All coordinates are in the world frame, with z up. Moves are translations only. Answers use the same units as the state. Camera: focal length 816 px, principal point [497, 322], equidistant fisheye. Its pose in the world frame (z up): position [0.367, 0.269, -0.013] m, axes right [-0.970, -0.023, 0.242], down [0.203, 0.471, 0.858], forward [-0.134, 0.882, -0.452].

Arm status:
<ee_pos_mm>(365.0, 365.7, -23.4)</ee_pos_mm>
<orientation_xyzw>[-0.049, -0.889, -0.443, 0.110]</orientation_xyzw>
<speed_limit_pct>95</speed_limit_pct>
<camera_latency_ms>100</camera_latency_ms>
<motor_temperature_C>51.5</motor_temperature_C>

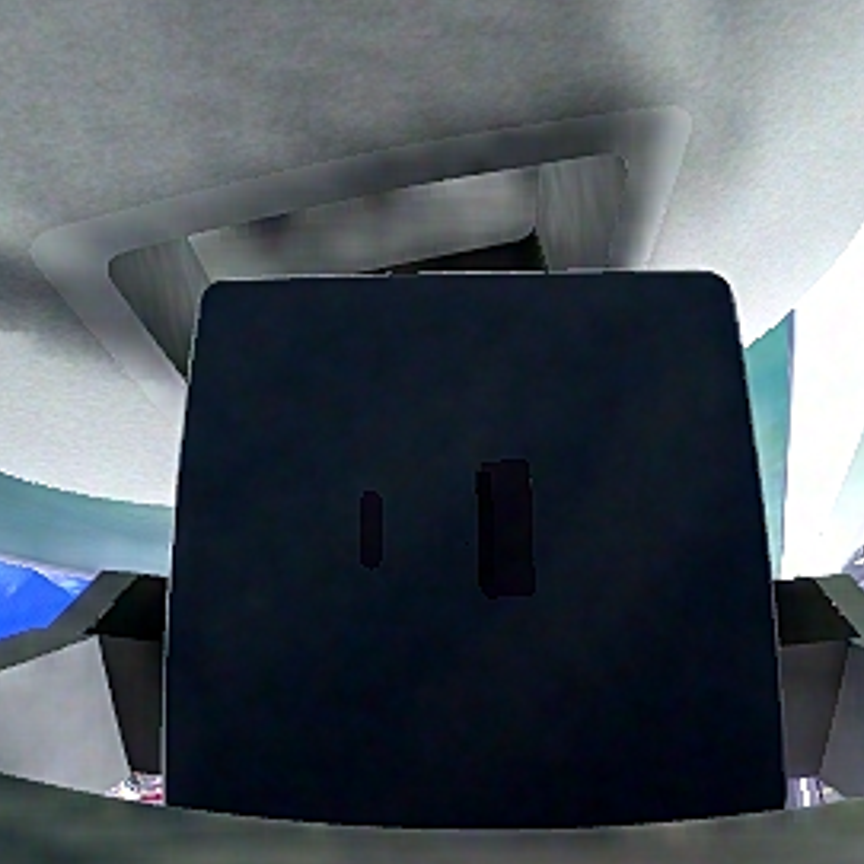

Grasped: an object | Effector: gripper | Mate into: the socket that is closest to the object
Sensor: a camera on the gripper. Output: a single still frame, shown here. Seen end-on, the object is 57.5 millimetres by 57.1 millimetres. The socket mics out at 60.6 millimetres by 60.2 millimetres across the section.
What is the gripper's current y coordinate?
365.7
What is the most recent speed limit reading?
95%
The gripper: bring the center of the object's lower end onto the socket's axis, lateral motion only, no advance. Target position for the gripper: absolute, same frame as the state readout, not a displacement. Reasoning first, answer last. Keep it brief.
Now at (365.0, 365.7, -23.4)
Move by (9.3, 0.5, 0.0)
x: 365.0 + 9.3 = 374.3
y: 365.7 + 0.5 = 366.2
z: -23.4 + 0.0 = -23.4
Answer: (374.3, 366.2, -23.4)
